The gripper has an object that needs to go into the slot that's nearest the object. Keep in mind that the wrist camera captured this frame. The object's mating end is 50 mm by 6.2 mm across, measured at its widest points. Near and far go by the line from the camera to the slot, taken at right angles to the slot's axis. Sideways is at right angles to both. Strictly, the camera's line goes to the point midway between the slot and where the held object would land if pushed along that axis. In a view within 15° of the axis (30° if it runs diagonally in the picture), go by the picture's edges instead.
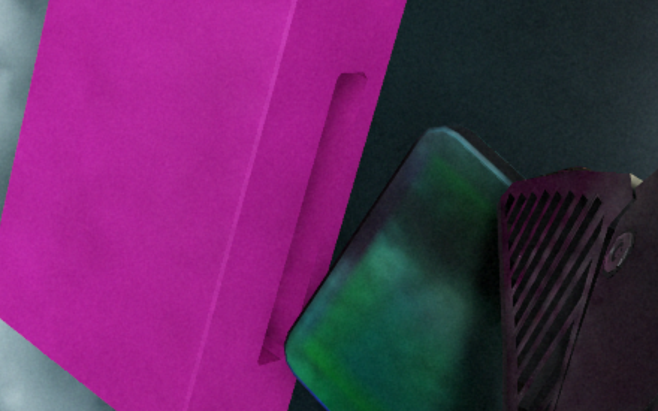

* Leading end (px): (360, 235)
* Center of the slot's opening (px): (312, 221)
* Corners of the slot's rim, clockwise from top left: (338, 73), (369, 71), (287, 357), (256, 366)
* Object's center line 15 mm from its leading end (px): (425, 300)
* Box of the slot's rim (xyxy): [256, 71, 369, 366]
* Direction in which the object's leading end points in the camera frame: [-0.69, -0.62, 0.37]
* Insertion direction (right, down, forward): [-0.75, -0.38, 0.54]
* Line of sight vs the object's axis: 70°
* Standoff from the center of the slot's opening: 9.1 mm
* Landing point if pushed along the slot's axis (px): (318, 210)
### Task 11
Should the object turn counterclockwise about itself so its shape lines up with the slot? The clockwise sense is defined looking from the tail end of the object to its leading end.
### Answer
Yes
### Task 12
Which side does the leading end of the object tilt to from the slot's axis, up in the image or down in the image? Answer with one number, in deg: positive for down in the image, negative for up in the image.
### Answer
-13
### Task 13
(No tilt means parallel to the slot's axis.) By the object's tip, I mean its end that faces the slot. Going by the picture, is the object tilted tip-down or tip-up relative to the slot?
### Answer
tip-up
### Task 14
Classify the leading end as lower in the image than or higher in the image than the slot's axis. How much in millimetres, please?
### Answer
2.0 mm higher
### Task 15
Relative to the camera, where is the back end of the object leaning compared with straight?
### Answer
Away from the camera
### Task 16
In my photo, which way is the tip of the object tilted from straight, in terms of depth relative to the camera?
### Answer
Toward the camera
